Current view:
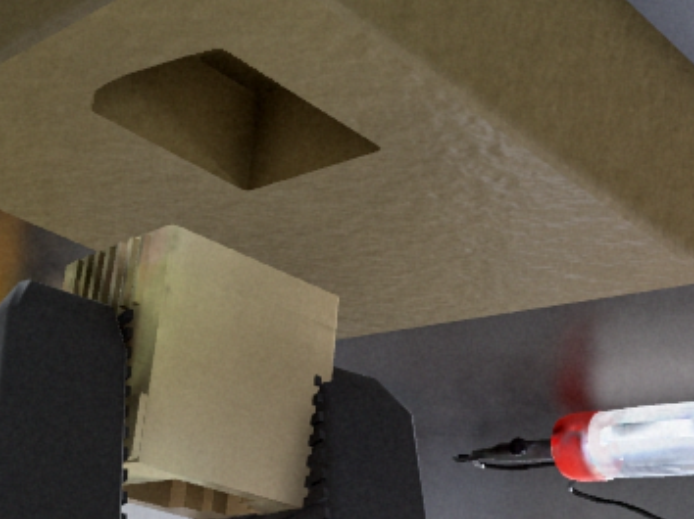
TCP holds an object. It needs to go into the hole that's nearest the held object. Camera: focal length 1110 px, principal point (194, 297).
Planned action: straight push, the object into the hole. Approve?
Not yet. Turn the object 3 degrees clockwise, as seen from its tail end. Then push it straight in.

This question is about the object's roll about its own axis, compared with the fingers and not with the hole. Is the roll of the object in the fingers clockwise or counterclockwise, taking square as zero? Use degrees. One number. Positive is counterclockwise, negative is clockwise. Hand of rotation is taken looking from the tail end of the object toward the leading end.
-9
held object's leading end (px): (199, 280)
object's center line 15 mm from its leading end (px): (172, 482)
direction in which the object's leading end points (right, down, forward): [0.12, -0.93, 0.34]
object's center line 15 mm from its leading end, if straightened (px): (169, 483)
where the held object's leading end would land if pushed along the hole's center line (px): (222, 124)
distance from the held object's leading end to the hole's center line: 0.5 mm
